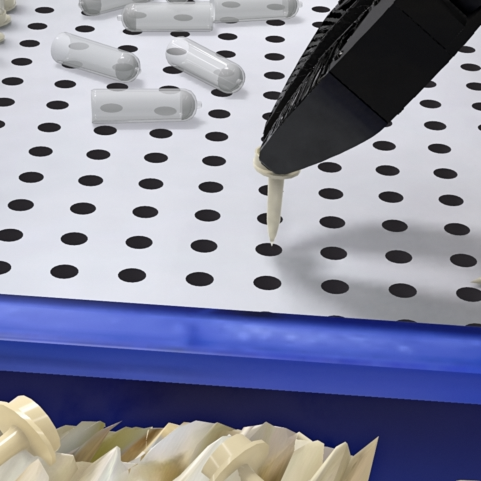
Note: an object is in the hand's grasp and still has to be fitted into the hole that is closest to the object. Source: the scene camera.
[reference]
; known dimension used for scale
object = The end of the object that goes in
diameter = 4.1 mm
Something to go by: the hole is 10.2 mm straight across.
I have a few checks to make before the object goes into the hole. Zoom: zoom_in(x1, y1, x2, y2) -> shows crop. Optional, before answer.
zoom_in(210, 190, 320, 300)
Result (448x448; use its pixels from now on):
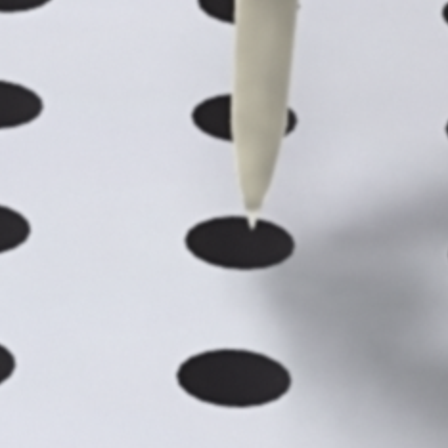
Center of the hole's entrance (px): [239, 242]
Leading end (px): [251, 230]
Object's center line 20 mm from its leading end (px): [265, 32]
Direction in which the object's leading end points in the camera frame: [-0.05, 0.90, 0.44]
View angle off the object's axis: 64°
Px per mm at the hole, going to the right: 10.8
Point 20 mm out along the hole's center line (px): [251, 51]
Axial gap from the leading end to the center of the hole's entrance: 2.8 mm
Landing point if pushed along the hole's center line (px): [250, 257]
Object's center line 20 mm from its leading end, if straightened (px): [263, 37]
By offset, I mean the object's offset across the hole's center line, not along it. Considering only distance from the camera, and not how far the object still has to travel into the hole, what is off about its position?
It is too close to the camera
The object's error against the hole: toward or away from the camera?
Toward
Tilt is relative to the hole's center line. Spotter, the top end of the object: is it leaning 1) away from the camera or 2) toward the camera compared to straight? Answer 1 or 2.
1
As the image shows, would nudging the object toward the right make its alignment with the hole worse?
Yes
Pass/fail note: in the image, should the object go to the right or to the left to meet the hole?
To the left
